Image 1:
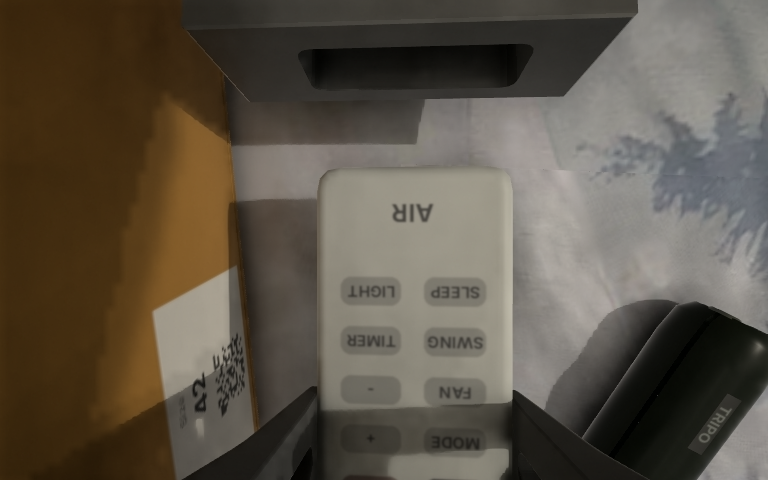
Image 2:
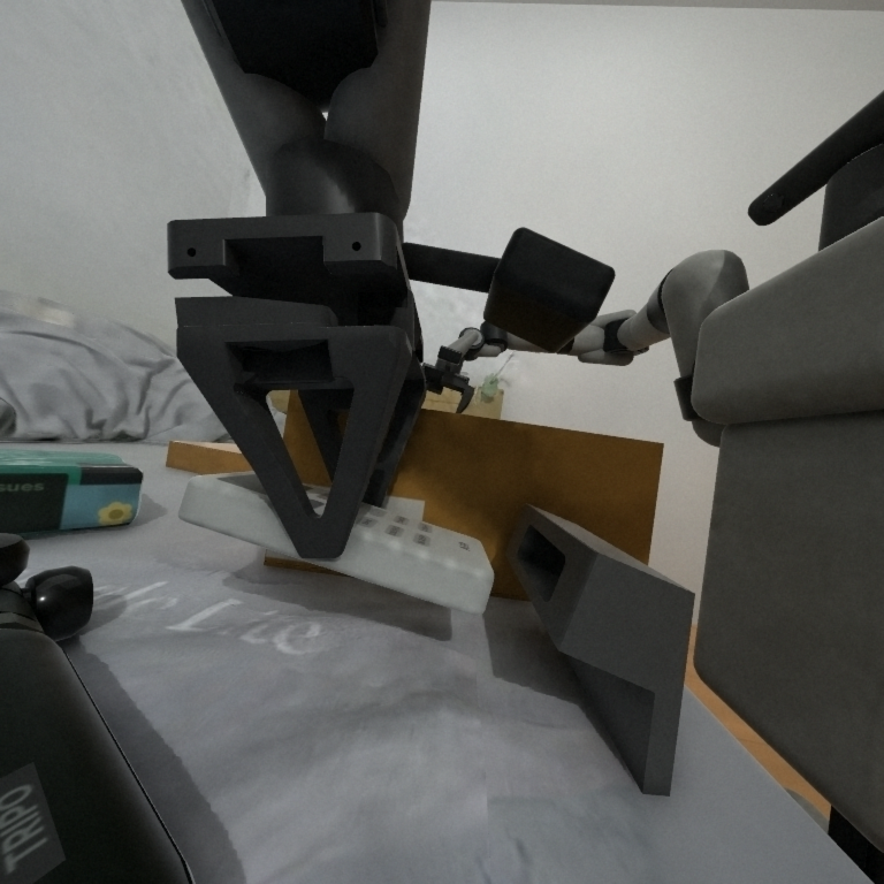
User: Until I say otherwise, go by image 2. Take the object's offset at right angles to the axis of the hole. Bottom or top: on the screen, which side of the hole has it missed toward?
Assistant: bottom
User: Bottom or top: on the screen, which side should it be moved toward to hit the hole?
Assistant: top
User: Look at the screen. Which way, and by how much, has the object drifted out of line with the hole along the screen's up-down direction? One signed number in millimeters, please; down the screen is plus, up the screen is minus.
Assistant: +15.0 mm
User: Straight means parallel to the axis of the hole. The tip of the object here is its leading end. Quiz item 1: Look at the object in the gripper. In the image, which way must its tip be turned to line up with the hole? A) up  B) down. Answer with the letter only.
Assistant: B
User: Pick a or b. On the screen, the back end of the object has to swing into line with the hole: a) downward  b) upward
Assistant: b
